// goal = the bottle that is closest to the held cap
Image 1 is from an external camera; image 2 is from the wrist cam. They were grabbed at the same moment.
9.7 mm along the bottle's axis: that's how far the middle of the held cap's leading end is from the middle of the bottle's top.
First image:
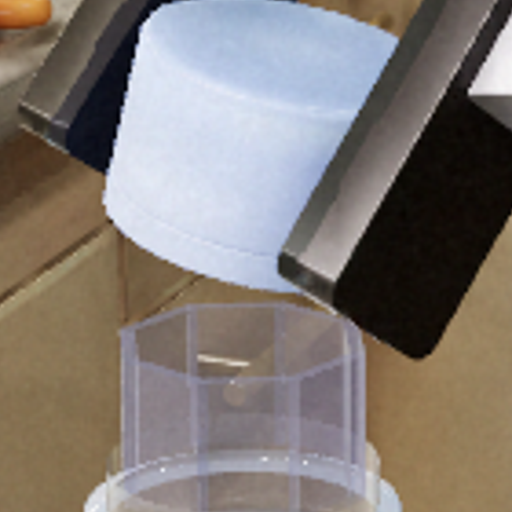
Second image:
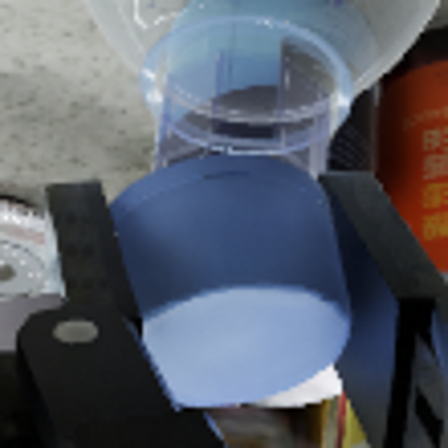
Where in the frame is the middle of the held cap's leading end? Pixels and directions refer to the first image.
(257, 226)
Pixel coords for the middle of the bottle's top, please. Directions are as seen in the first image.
(241, 341)
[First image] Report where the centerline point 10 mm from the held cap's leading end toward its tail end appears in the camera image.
(277, 132)
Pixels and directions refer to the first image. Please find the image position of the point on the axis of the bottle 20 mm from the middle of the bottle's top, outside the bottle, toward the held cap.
(240, 141)
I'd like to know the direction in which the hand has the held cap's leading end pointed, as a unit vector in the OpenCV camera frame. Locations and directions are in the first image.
[-0.22, 0.91, 0.34]
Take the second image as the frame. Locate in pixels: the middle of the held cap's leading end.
(214, 226)
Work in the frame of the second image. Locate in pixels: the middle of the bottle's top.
(236, 189)
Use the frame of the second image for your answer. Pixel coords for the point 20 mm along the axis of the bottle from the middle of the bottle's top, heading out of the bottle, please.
(223, 319)
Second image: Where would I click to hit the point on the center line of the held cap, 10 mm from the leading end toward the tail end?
(224, 292)
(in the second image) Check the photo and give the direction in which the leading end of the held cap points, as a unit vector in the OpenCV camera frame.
[-0.05, -0.76, 0.65]
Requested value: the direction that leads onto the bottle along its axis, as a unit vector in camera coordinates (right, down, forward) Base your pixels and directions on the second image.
[0.17, -0.79, 0.59]
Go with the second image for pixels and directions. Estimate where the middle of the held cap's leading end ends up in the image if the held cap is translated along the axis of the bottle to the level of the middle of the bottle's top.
(220, 164)
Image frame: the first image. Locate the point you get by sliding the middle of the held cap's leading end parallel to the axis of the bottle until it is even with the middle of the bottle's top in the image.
(257, 321)
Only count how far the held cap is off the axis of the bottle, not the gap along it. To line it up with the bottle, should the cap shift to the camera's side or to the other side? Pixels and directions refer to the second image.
the other side
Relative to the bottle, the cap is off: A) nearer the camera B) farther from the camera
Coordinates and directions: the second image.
A
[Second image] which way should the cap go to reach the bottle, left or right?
right
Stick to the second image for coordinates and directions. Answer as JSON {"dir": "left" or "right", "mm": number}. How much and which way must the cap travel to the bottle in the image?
{"dir": "right", "mm": 2}
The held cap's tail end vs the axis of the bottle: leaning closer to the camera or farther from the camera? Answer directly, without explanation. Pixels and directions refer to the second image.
Closer
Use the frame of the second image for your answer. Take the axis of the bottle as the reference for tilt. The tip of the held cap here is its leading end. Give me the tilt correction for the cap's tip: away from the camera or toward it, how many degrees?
Toward the camera, 3.3°
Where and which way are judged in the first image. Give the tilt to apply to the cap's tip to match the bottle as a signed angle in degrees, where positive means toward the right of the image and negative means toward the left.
+11.8°
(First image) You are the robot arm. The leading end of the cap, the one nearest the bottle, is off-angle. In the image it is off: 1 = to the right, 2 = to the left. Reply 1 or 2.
2
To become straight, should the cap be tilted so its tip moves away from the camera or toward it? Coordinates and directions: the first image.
It should be tilted so its tip moves toward the camera.
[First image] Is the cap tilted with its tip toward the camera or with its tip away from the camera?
It's tilted 5.7° with its tip away from the camera.
